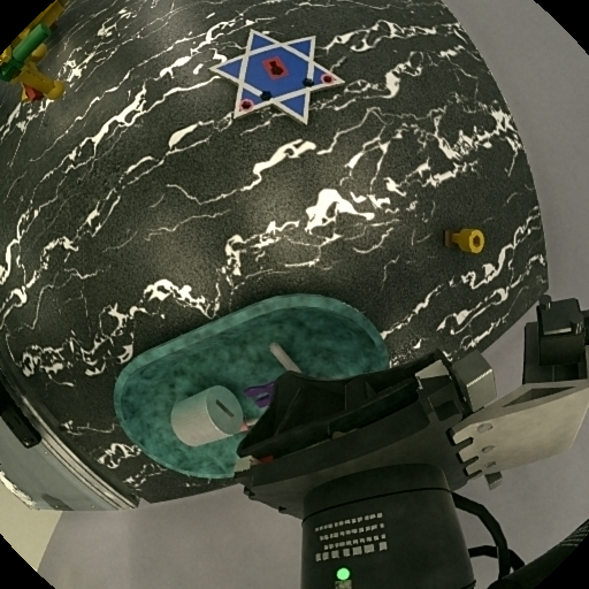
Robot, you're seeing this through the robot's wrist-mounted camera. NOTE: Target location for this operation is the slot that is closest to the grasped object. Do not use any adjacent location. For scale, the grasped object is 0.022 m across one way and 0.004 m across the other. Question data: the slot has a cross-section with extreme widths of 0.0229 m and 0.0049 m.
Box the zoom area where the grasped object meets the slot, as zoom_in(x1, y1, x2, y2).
zoom_in(190, 340, 310, 460)
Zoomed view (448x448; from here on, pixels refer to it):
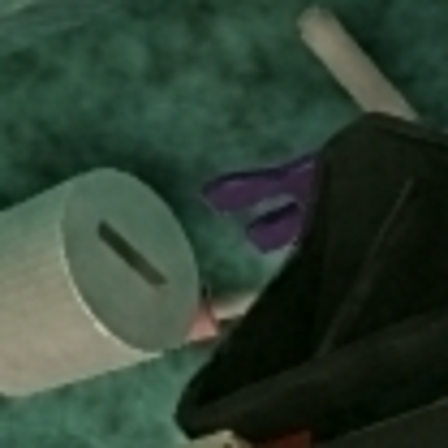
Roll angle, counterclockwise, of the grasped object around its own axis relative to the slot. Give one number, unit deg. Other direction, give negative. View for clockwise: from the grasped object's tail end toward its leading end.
3
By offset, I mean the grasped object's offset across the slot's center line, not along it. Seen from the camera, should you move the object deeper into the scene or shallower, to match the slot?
Shallower
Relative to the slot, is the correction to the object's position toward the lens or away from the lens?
Toward the lens
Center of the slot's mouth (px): (134, 259)
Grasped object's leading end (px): (231, 221)
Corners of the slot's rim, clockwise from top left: (101, 217), (172, 283), (167, 299), (95, 233)
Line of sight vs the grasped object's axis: 59°
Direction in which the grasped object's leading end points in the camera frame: [-0.85, 0.49, 0.21]
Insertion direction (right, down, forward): [-0.83, 0.50, 0.24]
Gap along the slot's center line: 22.6 mm
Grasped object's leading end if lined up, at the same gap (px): (214, 227)
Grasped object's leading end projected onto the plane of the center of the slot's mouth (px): (153, 254)
